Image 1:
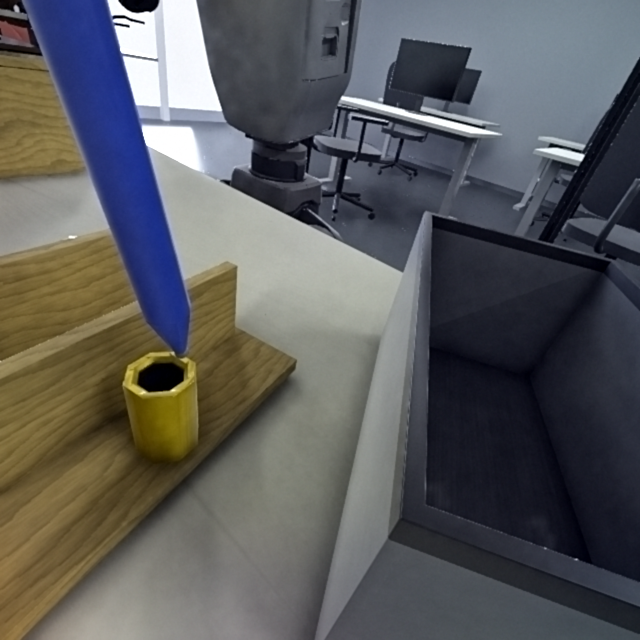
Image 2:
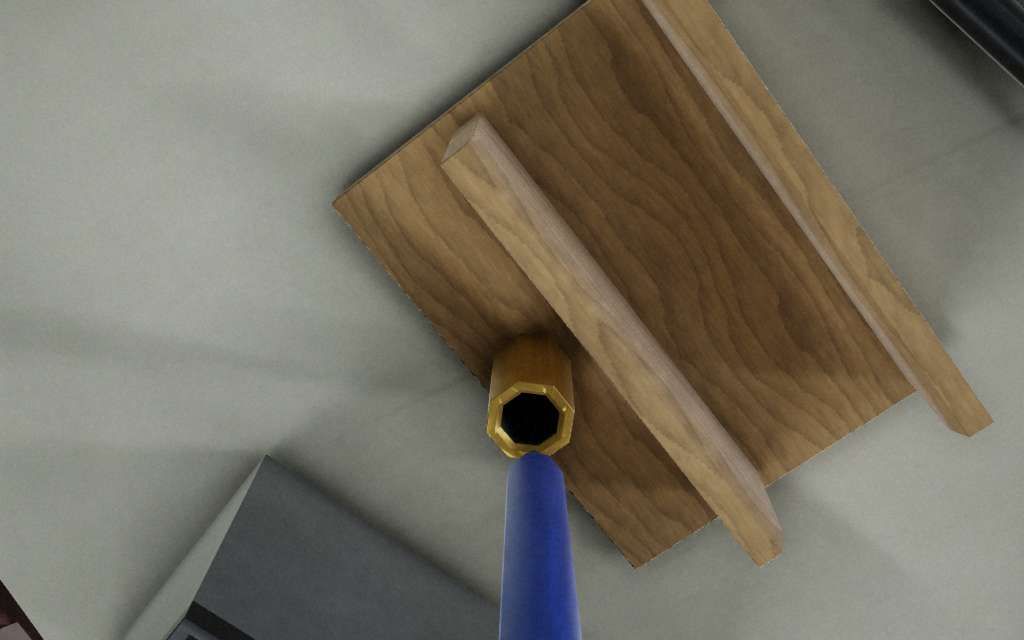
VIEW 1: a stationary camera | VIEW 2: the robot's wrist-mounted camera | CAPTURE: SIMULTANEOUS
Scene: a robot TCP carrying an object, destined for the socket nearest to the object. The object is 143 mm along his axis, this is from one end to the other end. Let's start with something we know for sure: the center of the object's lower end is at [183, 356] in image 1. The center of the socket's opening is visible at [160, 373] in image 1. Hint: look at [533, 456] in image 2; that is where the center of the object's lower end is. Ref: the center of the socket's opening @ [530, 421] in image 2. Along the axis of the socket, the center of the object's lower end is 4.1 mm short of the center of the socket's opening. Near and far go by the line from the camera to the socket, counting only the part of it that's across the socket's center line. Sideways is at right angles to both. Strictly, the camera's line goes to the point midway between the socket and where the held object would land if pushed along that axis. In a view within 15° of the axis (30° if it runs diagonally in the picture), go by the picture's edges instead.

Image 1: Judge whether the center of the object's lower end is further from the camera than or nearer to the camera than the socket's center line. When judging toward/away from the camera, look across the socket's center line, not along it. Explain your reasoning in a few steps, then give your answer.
Image 1: leading end at [183, 356], socket at [160, 373]
Image 2: leading end at [533, 456], socket at [530, 421]
Let g be the gap along the axis, d the offset away from image 1's camera, and s the offset to the right in image 1
s ≈ 5.7 mm
In image 1 it looks 3.4 mm out along the axis: 0.72 g + 0.69 d - 0.03 s = 3.4
In image 2 it looks 0.8 mm across the axis (right is positive): 1.0 d - 0.02 s = 0.8
Solving: g = 4.1 mm, d = 0.9 mm
So: further

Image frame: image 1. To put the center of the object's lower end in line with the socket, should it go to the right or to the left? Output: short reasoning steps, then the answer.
Leading end at [183, 356], socket at [160, 373]
Gap along the axis ≈ 4.1 mm
Pushed straight in, it lands at [183, 368]
Its miss has a component of 23.2 px to the right
Scale that way ≈ 4.08 px/mm
Offset = 23.2 / 4.08 = 5.7 mm
So: left

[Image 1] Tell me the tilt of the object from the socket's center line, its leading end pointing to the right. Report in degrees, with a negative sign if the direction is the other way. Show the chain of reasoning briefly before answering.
Leading end at [183, 356]
50 mm back along its center line: [117, 154]
If it were straight, that would be at [170, 154]
The difference has a component of 54.3 px to the left
At about 6.18 px/mm, that's 54.3 / 6.18 = 8.8 mm
Its rear end leans asin(8.8 / 50) = 10° that way, so its leading end points to the right
So: 10

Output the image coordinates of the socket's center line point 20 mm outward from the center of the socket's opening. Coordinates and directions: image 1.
[153, 311]

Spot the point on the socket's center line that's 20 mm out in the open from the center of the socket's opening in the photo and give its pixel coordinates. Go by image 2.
[530, 467]

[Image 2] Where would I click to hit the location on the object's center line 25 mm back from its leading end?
[535, 497]

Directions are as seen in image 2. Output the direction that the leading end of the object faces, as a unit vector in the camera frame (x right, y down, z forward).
[0.01, -0.16, 0.99]

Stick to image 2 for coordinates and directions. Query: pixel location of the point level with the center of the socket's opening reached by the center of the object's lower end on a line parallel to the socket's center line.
[533, 447]
